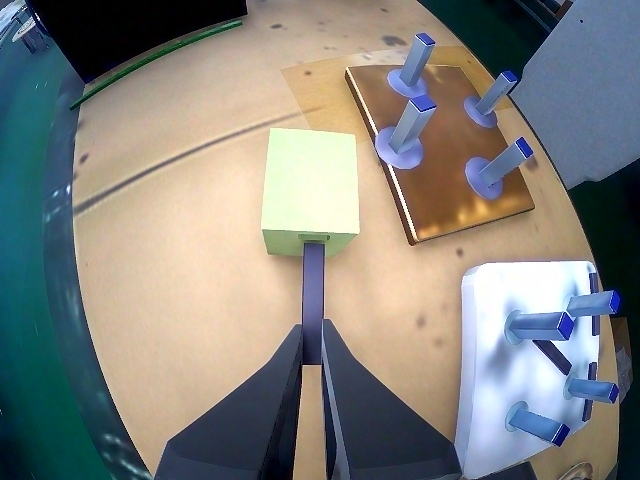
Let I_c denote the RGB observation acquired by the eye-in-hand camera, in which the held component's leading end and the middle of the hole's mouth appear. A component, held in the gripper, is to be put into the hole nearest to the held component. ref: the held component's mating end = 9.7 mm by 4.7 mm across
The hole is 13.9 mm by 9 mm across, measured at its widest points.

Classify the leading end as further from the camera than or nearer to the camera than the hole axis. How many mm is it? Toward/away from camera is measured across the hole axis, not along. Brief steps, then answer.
Leading end at (314, 243), hole at (314, 237)
Gap along the axis ≈ 1.2 mm
Pushed straight in, it lands at (314, 240)
Its miss has a component of 3.1 px further from the camera
Scale that way ≈ 0.58 px/mm
Offset = 3.1 / 0.58 = 5.3 mm
So: further, 5.3 mm
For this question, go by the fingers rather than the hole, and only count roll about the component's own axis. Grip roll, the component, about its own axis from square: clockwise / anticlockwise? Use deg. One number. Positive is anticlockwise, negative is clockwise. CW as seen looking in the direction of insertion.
-7
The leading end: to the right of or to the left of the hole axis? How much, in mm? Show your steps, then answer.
Leading end at (314, 243), hole at (314, 237)
Gap along the axis ≈ 1.2 mm
Pushed straight in, it lands at (314, 240)
Its miss has a component of 0.5 px to the right
Scale that way ≈ 2.34 px/mm
Offset = 0.5 / 2.34 = 0.2 mm
So: right, 0.2 mm
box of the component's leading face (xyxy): [303, 241, 324, 244]
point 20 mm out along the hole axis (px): (313, 285)
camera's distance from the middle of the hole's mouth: 11.6 cm
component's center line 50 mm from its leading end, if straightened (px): (313, 359)
